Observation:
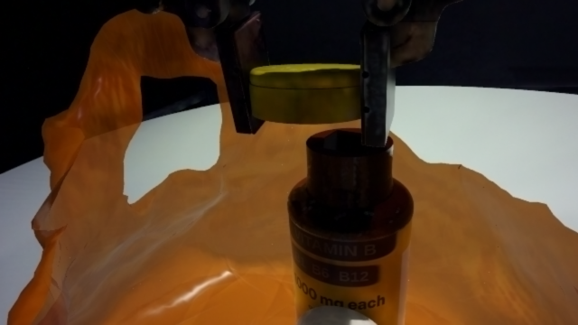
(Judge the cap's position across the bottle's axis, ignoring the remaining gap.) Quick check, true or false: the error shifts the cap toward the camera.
True
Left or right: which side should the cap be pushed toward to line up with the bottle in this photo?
right
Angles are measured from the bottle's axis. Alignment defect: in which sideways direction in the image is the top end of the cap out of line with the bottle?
Right
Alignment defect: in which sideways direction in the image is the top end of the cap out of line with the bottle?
Right
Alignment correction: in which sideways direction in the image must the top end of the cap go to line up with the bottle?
Left
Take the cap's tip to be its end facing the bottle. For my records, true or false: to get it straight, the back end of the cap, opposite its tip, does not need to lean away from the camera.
True
